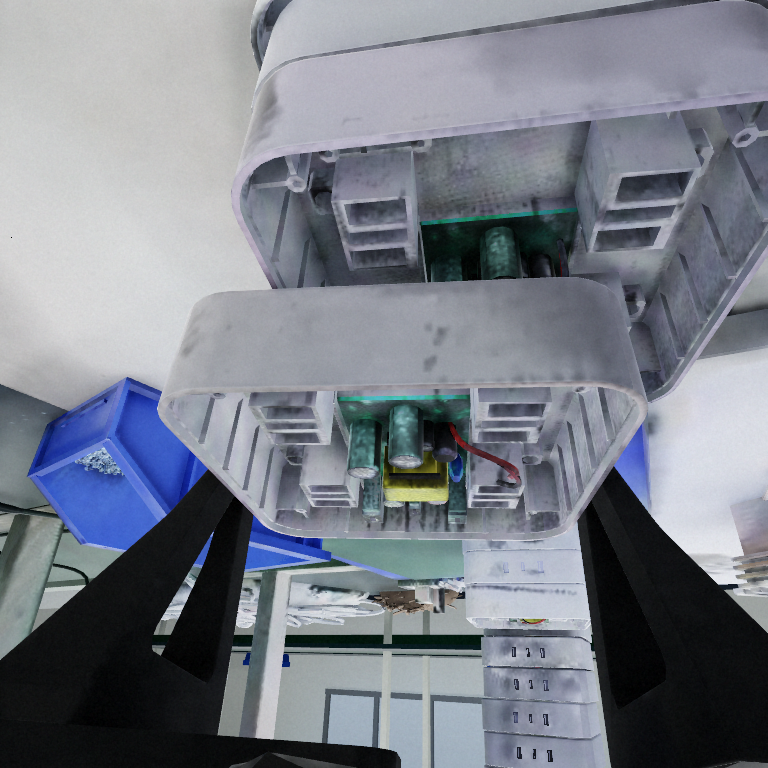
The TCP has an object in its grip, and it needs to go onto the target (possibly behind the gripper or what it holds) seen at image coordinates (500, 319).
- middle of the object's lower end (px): [406, 401]
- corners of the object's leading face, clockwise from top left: [166, 291], [637, 271], [553, 469], [286, 469]
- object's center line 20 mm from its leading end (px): [405, 470]
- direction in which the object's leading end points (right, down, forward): [0.04, -0.85, 0.53]
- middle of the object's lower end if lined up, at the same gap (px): [501, 331]
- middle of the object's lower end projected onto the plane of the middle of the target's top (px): [406, 391]

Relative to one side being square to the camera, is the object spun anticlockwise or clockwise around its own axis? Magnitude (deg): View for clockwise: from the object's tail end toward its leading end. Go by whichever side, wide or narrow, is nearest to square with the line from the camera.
anticlockwise, 5°

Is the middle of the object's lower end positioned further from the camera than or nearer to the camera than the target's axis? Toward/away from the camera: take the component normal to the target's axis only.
further

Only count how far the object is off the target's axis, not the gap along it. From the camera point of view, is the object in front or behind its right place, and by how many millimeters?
Behind, 31.6 mm

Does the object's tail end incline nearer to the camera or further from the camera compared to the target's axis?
nearer

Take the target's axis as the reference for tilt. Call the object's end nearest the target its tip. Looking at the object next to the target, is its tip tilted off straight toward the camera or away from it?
Its tip is tilted off away from the camera.

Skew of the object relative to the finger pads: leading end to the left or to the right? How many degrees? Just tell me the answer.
left, 1°

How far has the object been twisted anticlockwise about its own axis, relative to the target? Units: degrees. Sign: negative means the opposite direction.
-3
